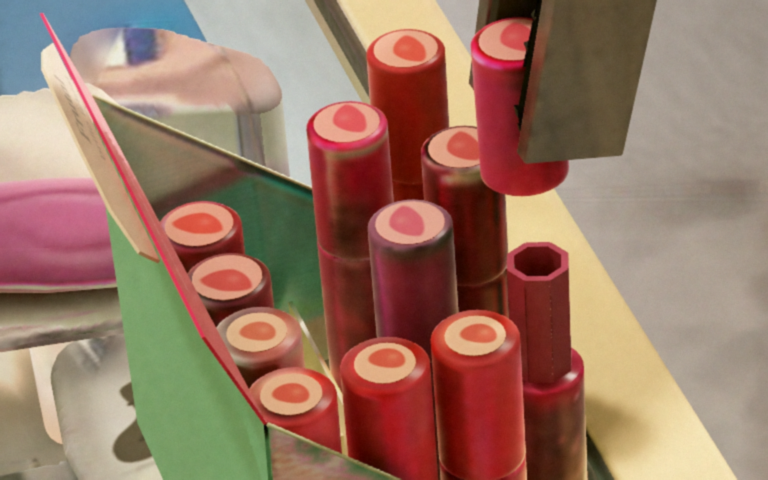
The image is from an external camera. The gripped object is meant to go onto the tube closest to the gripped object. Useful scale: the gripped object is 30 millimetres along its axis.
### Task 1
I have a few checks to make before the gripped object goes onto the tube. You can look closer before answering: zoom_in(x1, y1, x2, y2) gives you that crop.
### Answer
zoom_in(380, 0, 730, 350)
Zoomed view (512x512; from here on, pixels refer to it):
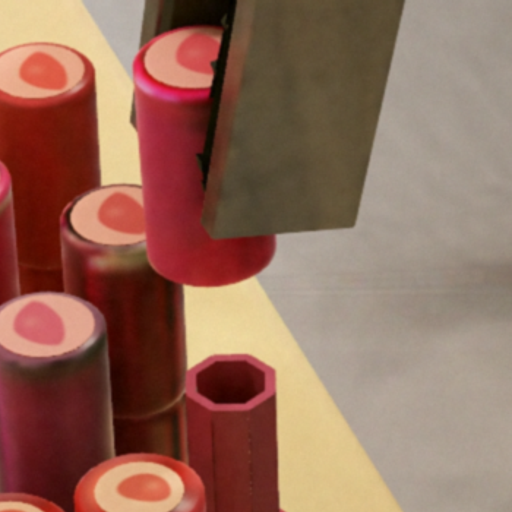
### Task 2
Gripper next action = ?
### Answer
Move the gripped object 1.7 mm to the right and 1.1 mm further from the camera. Then guide it straight on.
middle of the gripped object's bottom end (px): [211, 251]
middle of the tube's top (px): [230, 381]
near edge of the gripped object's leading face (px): [213, 289]
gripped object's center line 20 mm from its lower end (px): [203, 124]
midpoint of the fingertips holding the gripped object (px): [241, 167]
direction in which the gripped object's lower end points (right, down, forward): [0.08, 0.80, 0.60]
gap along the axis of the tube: 22.9 mm
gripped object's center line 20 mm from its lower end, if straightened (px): [206, 126]
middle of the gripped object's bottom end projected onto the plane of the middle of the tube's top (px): [217, 387]
